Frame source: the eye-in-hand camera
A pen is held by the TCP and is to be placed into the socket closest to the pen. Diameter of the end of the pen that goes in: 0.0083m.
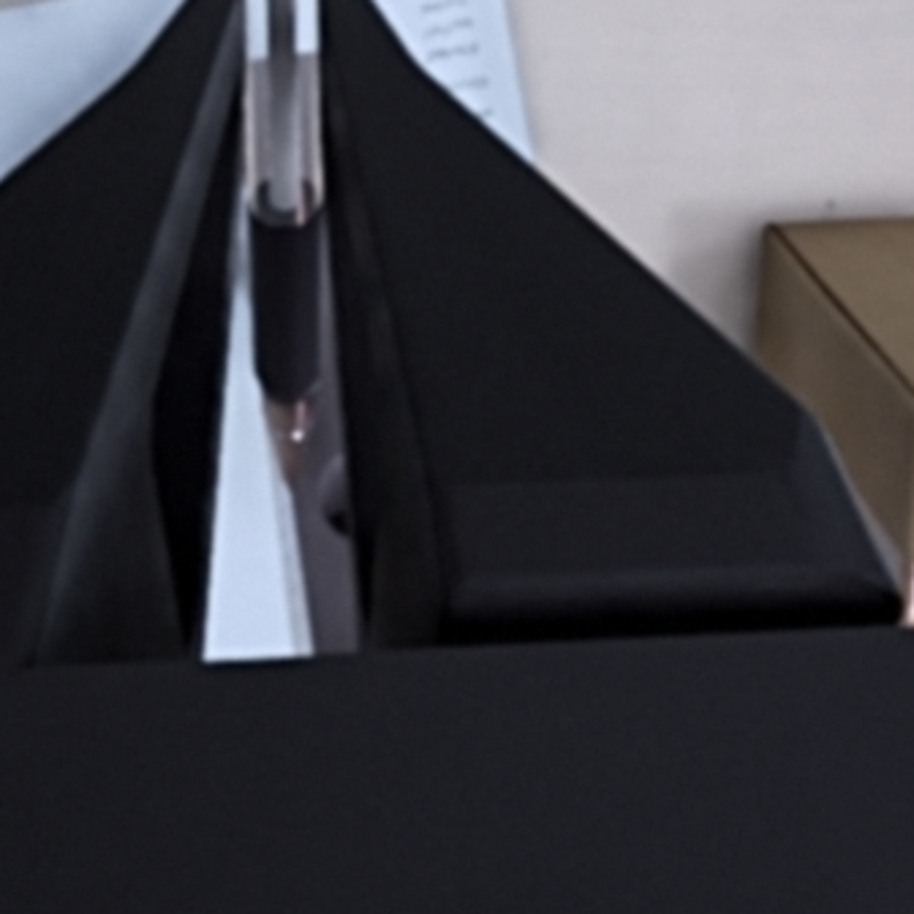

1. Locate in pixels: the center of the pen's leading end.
(290, 490)
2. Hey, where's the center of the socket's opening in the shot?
(354, 493)
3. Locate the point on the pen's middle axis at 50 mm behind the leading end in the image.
(285, 219)
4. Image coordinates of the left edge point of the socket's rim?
(318, 490)
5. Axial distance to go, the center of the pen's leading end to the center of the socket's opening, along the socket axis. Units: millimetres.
1.4 mm
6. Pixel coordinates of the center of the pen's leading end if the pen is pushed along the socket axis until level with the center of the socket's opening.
(290, 494)
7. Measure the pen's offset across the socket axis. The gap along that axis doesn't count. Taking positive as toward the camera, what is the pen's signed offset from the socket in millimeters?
+0.8 mm
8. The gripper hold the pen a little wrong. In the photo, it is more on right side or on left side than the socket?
Left side
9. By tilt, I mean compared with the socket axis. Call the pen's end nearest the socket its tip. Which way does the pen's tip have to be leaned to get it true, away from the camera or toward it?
Away
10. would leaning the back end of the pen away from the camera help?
no
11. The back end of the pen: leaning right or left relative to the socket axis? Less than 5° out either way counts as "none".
none
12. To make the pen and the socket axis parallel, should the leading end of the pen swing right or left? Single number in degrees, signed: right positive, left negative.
-3
